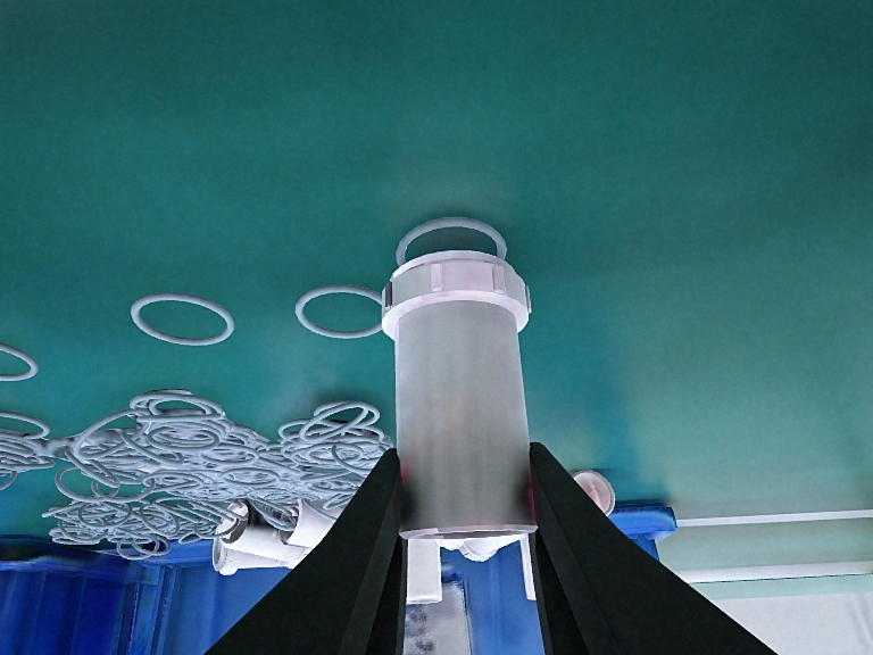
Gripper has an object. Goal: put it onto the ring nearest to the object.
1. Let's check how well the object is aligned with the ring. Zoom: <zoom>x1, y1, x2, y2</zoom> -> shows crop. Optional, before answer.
<zoom>180, 115, 720, 655</zoom>
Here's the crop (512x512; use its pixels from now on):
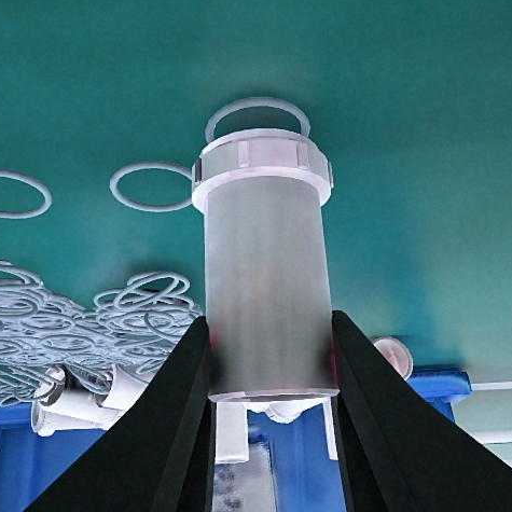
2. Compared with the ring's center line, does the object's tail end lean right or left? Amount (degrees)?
0°
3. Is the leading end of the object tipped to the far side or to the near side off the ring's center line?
Near side
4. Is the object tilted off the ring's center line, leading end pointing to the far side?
No
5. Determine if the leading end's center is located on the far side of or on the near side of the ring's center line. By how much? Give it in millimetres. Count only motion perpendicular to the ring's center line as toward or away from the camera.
Near side, 1.7 mm
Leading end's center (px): (258, 157)
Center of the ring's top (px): (257, 136)
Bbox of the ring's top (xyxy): [205, 101, 310, 165]
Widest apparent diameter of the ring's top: 105 px
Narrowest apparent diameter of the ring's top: 64 px
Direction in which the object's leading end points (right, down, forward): [-0.04, -0.92, 0.39]
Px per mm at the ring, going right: 4.3
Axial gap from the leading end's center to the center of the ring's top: 7.1 mm
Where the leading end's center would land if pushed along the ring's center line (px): (256, 131)
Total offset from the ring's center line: 1.7 mm
